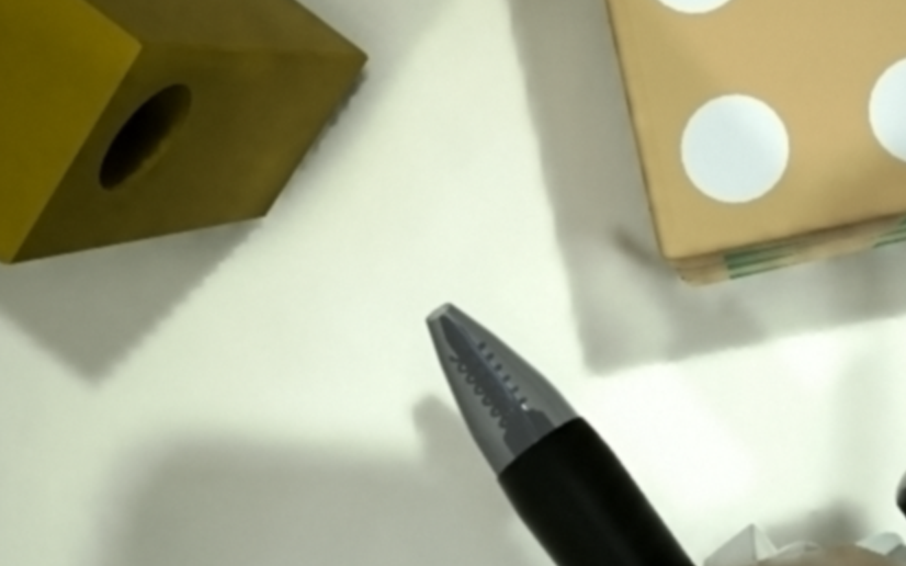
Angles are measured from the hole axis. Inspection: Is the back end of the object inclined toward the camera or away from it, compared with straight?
The back end is inclined 5° toward the camera.

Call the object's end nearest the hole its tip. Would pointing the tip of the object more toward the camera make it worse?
No

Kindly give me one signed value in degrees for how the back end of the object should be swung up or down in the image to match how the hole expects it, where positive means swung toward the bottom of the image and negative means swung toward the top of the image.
-16°

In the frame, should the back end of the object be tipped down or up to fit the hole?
up

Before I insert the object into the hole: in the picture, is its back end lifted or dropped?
Dropped

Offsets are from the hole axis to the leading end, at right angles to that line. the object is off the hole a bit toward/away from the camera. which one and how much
away, 2.3 mm

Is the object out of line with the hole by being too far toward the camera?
No

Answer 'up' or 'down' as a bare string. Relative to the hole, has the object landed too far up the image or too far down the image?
up

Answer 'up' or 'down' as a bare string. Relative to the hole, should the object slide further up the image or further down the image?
down
